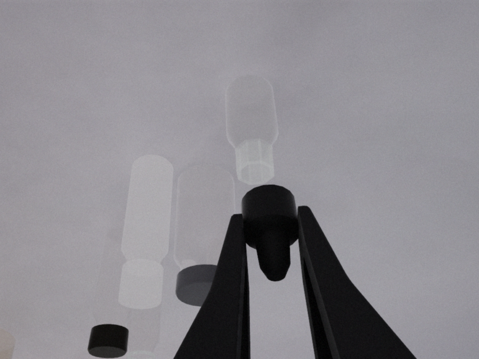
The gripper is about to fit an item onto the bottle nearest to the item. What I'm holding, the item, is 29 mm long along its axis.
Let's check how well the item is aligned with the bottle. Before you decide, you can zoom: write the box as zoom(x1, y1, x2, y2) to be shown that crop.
zoom(160, 70, 380, 290)
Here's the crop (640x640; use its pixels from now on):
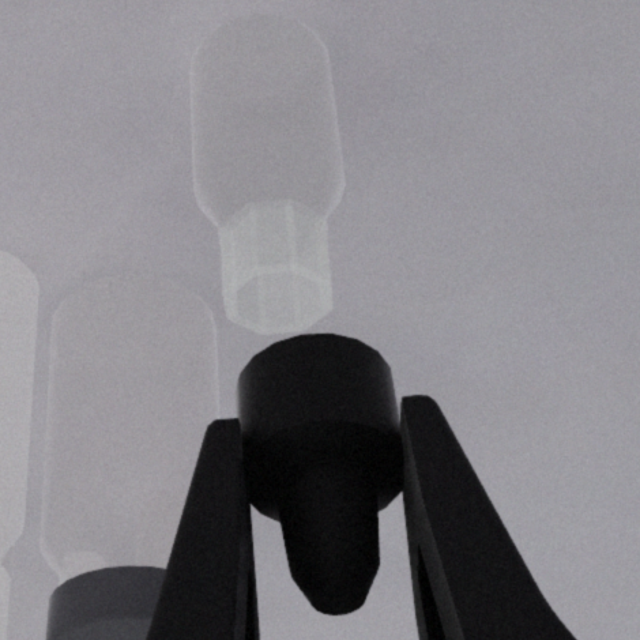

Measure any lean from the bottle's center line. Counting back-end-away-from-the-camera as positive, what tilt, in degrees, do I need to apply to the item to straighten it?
8 degrees

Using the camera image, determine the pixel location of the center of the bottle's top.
[277, 301]

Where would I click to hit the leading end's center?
[314, 389]

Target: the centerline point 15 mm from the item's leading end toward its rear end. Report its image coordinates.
[324, 489]

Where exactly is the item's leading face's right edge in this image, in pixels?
[394, 382]

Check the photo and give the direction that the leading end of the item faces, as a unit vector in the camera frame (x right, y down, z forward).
[-0.02, -0.69, 0.73]

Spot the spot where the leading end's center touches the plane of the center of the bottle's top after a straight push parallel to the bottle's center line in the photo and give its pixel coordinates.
[306, 300]

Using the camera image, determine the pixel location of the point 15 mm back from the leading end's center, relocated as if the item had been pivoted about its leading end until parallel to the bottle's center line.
[325, 501]
